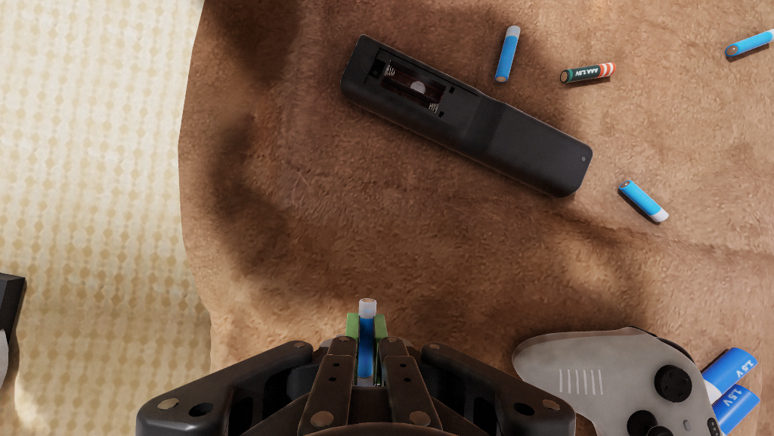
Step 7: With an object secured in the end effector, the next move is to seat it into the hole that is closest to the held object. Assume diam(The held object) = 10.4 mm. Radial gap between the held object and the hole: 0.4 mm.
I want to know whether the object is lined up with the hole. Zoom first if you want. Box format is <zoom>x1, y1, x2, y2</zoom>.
<zoom>310, 300, 410, 400</zoom>
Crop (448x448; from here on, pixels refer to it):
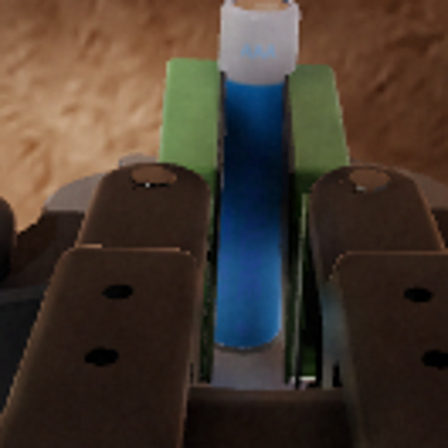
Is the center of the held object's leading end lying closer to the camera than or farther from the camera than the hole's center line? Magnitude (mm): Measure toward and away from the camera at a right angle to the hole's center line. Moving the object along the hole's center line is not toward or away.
closer, 3 mm
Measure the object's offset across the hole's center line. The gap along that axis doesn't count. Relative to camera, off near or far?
Near
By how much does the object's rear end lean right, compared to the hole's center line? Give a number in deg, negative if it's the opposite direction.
-1
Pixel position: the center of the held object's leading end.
x=241, y=336
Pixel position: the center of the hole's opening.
x=241, y=331
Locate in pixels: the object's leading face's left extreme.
x=202, y=335
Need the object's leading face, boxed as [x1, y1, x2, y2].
[202, 316, 279, 358]
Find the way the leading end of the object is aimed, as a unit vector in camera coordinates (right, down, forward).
[-0.06, 1.00, -0.02]
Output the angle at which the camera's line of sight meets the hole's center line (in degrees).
62°
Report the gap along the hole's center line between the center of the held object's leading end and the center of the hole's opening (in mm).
1 mm
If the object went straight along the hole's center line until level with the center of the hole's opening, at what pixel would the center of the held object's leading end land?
x=240, y=344
